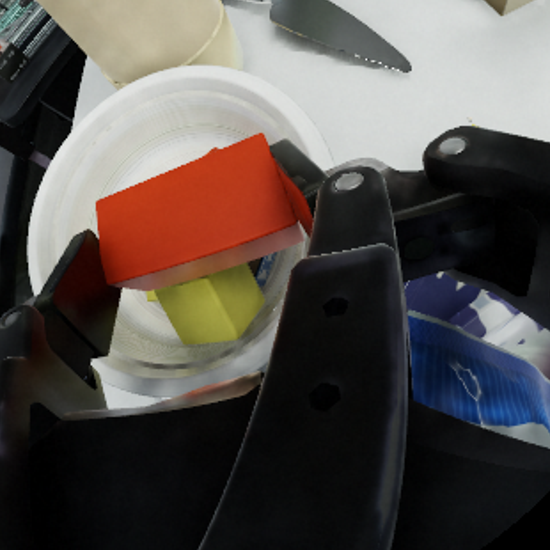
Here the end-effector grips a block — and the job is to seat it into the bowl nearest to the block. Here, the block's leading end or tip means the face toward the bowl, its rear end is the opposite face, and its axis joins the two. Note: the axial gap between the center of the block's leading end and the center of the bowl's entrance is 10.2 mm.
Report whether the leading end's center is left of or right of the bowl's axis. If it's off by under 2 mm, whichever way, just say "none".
Right

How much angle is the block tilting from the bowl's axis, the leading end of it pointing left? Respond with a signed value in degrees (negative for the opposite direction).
0

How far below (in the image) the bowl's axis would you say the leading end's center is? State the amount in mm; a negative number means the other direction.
15

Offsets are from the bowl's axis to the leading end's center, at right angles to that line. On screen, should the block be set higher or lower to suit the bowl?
higher
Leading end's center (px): (212, 231)
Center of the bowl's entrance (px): (149, 209)
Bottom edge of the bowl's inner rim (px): (144, 376)
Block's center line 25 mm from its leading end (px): (182, 212)
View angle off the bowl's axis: 35 degrees
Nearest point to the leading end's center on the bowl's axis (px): (137, 202)
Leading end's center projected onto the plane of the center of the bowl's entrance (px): (221, 237)
